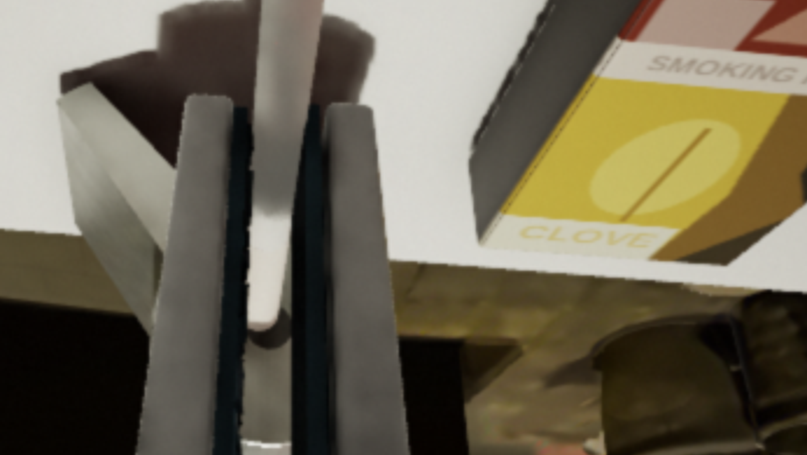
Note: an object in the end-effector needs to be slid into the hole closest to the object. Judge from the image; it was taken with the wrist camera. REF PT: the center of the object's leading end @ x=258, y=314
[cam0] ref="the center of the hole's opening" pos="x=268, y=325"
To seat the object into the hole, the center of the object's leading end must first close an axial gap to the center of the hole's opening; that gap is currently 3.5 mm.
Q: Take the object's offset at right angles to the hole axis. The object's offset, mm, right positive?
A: -2.3 mm
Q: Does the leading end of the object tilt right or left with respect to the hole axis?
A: right
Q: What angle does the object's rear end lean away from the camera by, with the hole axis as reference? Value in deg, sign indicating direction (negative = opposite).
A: 4
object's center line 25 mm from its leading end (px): x=266, y=236
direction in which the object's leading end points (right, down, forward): [-0.06, 0.62, 0.78]
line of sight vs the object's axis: 28 degrees
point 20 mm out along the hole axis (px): x=283, y=278
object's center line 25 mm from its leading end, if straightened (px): x=276, y=250
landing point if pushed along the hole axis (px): x=256, y=321
